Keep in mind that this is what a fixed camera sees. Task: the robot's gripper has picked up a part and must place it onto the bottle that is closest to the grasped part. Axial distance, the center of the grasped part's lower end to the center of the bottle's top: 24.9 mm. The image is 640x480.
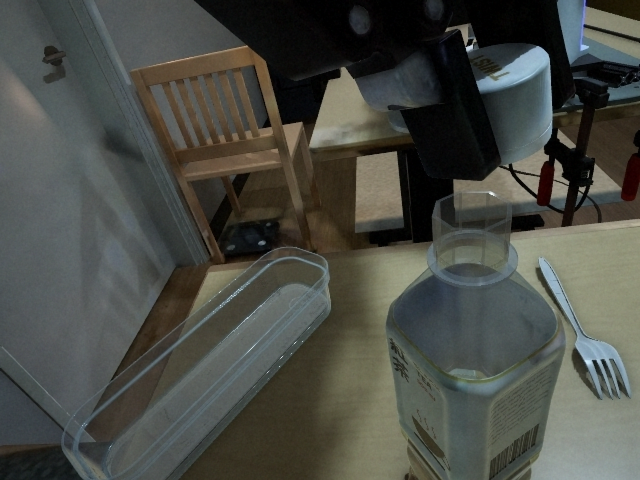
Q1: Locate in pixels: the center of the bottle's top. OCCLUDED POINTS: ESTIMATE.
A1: [471, 209]
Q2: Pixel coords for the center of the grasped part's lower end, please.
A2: [492, 135]
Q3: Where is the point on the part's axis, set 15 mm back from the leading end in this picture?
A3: [489, 89]
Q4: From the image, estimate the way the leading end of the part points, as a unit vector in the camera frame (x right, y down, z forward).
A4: [0.33, 0.71, 0.63]
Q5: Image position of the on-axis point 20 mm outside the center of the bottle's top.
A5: [472, 155]
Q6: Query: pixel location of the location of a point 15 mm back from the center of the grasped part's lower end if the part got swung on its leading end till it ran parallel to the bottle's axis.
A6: [495, 85]
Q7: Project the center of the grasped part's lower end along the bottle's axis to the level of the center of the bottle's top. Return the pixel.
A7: [489, 205]
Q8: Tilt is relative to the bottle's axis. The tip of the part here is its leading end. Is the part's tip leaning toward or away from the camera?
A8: It's leaning away from the camera.
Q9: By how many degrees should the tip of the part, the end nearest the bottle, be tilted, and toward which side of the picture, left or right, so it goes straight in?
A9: 6° to the left
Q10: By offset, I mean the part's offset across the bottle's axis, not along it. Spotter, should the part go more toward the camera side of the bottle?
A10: Yes
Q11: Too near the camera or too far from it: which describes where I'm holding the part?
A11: Too far from it.
